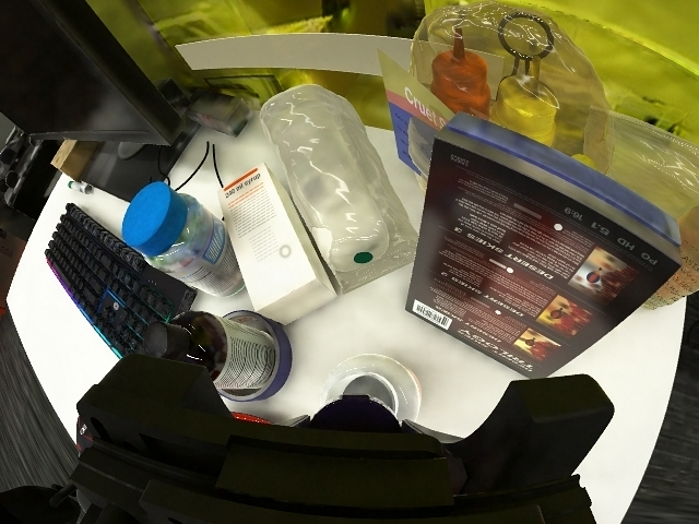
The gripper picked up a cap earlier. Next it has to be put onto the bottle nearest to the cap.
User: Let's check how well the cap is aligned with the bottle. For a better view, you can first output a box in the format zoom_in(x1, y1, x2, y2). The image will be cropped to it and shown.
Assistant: zoom_in(230, 314, 440, 524)
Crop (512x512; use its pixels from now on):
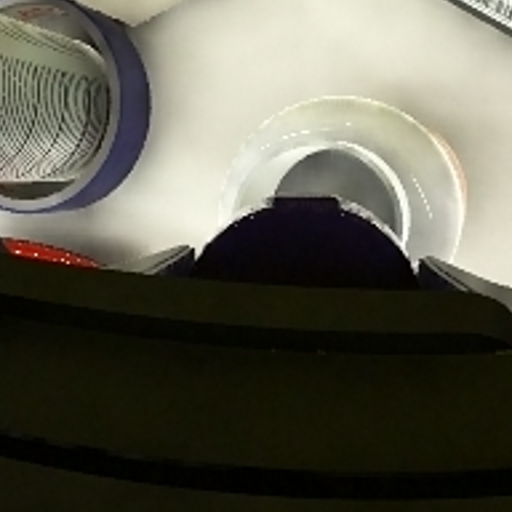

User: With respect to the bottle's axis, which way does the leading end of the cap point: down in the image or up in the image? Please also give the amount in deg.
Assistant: up, 5°

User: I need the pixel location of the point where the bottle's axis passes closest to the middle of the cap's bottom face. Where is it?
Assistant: [302, 229]

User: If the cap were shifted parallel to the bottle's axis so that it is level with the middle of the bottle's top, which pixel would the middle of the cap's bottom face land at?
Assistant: [316, 289]

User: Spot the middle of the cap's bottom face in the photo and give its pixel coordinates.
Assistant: [303, 300]

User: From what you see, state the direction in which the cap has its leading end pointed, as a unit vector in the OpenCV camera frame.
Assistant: [0.03, 0.27, 0.96]

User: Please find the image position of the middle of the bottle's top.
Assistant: [315, 224]

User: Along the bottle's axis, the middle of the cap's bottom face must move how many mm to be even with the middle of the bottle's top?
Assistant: Hard to tell from nearly end-on: probably 0 to 20 mm. A look from the side would help.

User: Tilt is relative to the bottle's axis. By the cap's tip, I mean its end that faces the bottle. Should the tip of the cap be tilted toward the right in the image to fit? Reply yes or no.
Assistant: yes

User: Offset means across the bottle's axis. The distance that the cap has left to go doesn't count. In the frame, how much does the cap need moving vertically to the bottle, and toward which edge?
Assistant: 15.3 mm, toward the top edge
